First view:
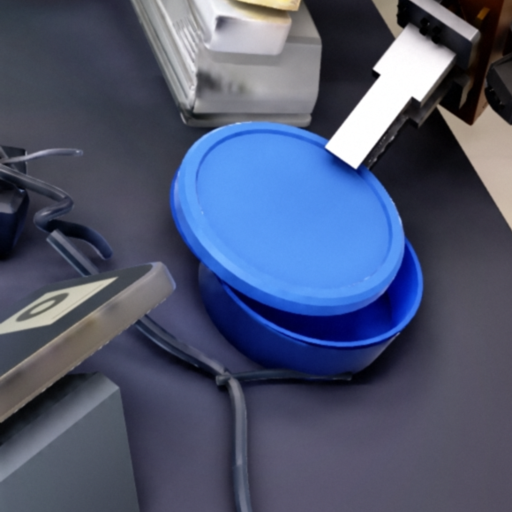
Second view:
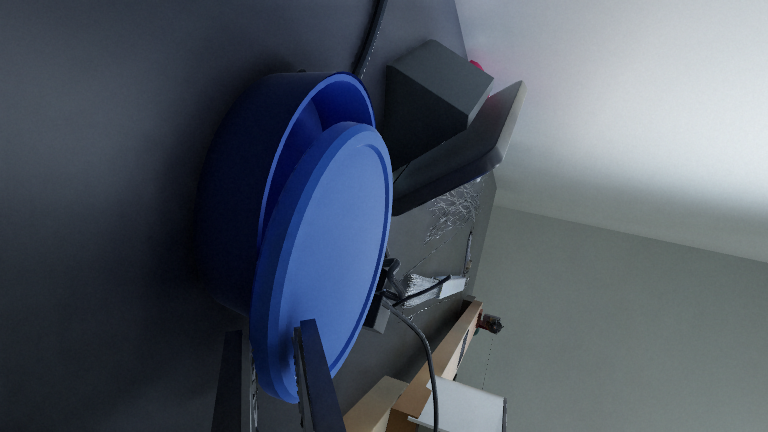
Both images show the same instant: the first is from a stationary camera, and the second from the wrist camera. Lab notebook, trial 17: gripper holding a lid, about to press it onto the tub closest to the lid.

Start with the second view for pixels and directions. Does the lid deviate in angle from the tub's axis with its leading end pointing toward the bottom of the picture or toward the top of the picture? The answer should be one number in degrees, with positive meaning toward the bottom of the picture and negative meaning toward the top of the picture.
-0.1
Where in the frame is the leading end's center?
(326, 257)
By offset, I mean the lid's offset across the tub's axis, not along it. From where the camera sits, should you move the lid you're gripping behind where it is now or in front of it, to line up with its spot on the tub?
In front
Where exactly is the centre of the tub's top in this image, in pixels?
(330, 205)
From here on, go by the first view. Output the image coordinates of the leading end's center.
(290, 219)
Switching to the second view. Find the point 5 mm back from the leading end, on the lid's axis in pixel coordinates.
(338, 260)
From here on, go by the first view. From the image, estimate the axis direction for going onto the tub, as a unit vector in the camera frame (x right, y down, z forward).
[-0.39, 0.67, 0.63]
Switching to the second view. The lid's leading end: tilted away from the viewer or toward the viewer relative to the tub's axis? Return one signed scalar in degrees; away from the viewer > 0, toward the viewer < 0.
+0.4
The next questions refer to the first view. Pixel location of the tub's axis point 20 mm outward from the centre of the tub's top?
(333, 220)
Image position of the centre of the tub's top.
(316, 255)
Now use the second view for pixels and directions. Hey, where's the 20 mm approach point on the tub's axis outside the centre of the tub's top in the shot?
(382, 218)
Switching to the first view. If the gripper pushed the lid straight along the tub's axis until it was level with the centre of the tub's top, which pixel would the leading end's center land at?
(289, 221)
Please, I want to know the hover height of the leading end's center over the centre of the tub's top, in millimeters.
1
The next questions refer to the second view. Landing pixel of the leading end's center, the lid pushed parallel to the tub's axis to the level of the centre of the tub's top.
(323, 256)
